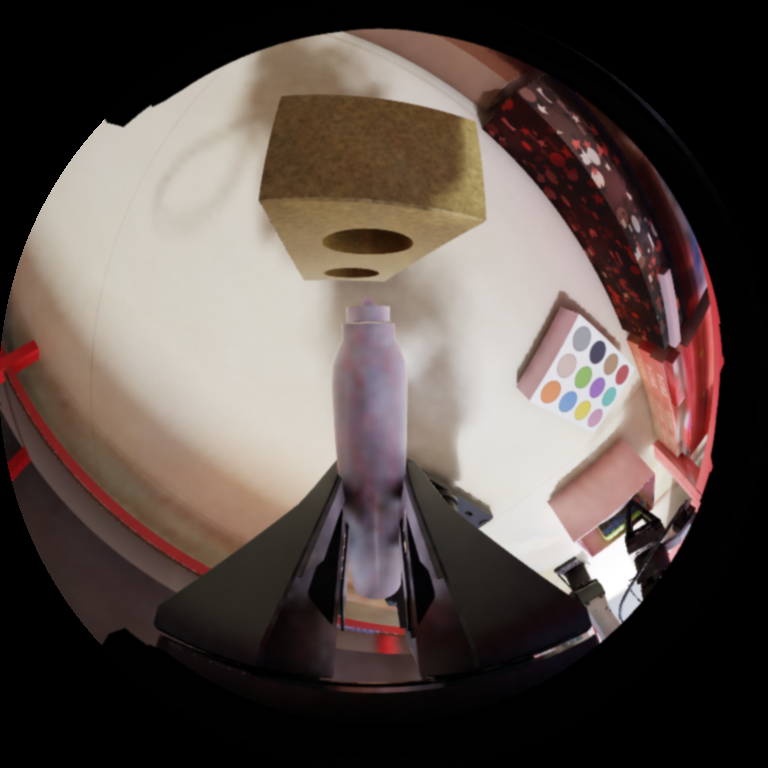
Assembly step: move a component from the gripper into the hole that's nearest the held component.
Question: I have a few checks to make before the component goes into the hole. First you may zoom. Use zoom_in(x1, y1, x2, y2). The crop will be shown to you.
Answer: zoom_in(140, 170, 560, 590)
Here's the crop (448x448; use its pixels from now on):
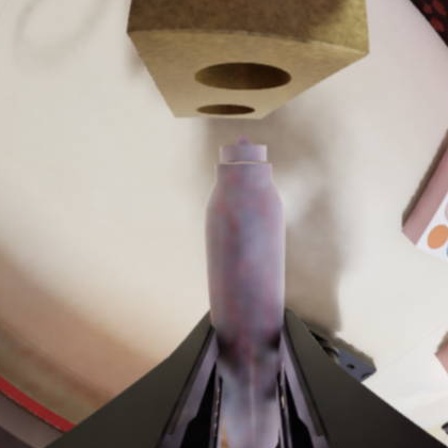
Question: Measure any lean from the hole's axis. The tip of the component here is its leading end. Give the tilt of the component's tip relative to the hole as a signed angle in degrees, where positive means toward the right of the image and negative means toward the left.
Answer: -2°
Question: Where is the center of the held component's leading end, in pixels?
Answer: (243, 134)
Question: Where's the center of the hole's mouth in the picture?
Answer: (242, 78)
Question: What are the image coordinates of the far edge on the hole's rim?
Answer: (242, 89)
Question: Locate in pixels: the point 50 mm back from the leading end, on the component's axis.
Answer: (246, 303)
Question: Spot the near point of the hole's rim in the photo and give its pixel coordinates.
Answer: (243, 62)
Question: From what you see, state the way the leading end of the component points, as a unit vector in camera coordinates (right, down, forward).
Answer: [-0.01, -0.98, -0.22]
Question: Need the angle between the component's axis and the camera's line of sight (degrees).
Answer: 84°
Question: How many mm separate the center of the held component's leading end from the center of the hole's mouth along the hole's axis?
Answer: 16.8 mm
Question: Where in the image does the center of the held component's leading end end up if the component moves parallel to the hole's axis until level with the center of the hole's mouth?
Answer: (244, 76)
